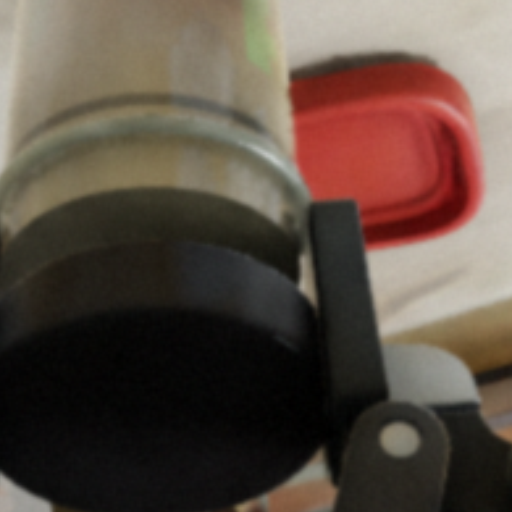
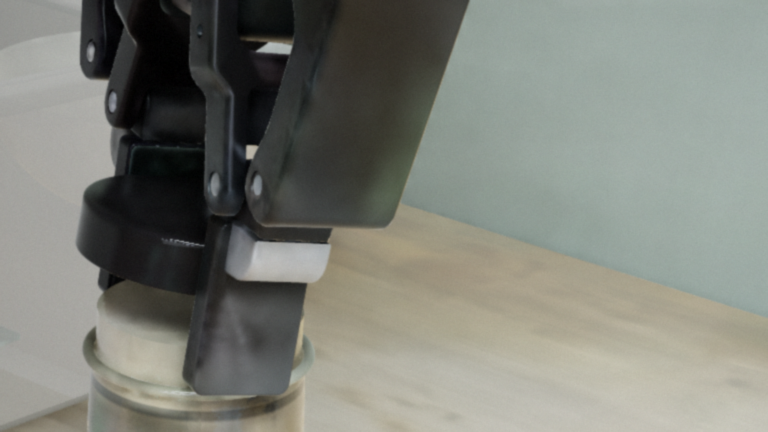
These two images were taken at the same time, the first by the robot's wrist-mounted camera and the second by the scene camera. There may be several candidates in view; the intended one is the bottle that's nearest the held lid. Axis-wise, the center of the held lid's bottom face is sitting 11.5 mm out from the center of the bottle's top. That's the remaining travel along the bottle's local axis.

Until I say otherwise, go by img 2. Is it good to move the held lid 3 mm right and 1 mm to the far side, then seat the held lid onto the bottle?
No. Tilt the held lid's rear end 7.1 degrees left and 3.0 degrees to the near side, pivoting on its leading end. Then make that move, and slide it straight on.
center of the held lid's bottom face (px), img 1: (155, 358)
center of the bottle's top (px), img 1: (151, 281)
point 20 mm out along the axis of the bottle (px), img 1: (152, 402)
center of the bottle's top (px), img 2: (200, 307)
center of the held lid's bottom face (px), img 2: (190, 259)
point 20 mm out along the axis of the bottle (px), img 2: (204, 220)
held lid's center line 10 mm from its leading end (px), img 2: (198, 215)
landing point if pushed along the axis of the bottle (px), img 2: (188, 309)
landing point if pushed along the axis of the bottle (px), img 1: (154, 292)
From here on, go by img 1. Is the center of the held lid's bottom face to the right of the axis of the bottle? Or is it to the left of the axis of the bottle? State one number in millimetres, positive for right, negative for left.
0
